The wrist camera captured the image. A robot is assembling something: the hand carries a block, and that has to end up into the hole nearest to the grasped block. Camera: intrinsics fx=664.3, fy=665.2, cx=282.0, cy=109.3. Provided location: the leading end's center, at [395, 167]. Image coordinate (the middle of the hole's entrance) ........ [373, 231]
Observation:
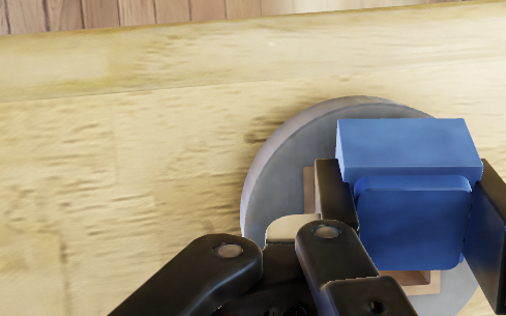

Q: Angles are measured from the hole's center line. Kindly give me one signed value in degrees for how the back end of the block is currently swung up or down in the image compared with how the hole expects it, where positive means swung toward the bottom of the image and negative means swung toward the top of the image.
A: +27°
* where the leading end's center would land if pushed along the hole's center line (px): [385, 160]
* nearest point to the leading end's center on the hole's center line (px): [382, 242]
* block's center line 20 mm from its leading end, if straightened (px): [419, 185]

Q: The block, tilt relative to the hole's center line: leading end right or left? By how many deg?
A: right, 5°
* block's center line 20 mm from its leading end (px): [407, 220]

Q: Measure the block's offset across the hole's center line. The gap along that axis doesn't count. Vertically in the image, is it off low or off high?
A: High

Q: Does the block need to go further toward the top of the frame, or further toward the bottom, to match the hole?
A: Further toward the bottom
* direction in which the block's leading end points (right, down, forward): [-0.01, -0.56, 0.83]
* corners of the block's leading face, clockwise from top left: [337, 118], [464, 117], [446, 211], [332, 212]

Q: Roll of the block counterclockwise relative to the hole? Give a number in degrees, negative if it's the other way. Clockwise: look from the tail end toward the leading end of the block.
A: 0

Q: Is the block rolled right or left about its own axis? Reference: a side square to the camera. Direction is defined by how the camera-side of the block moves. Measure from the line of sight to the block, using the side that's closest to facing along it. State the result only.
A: right
